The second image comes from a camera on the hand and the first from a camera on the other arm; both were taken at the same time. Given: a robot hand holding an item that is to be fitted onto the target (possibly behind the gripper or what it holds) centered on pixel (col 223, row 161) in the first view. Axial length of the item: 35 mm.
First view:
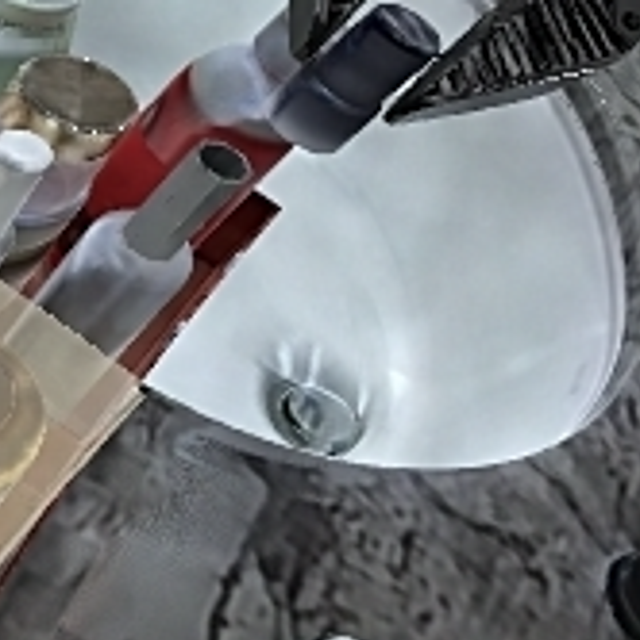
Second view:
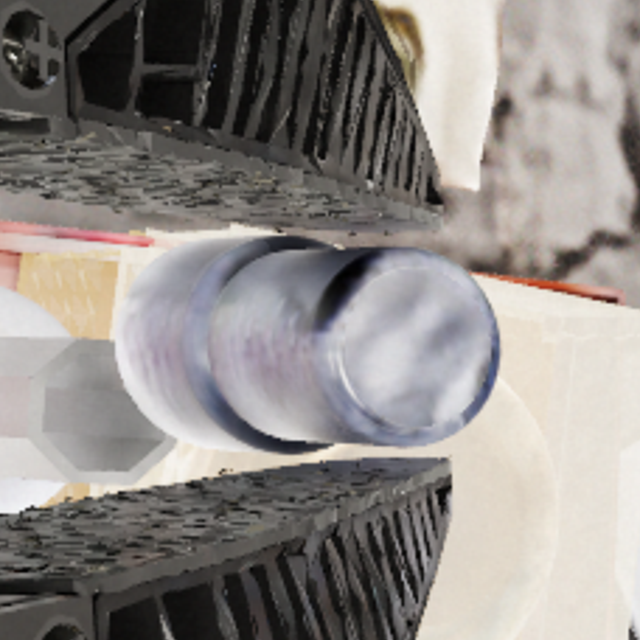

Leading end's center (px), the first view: [303, 123]
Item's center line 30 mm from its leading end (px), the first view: [394, 41]
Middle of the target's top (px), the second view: [106, 412]
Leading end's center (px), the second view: [225, 344]
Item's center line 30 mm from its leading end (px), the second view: [387, 347]
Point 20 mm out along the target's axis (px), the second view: [201, 416]
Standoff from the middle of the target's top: 2.17 cm
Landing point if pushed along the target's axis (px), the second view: [121, 343]
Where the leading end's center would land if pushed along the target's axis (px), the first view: [245, 180]
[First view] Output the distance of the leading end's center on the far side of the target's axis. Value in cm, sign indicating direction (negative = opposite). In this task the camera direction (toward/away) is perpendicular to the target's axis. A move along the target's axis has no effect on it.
-0.13
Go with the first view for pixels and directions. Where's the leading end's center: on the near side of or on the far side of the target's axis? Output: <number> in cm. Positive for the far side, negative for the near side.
-0.13
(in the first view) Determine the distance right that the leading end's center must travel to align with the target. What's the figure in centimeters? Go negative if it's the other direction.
-0.73
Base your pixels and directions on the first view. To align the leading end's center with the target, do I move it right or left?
Left
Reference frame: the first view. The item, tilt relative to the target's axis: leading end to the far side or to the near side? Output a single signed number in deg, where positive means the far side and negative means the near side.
-1
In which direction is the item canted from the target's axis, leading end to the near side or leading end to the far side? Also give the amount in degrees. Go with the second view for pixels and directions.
Far side, 1°
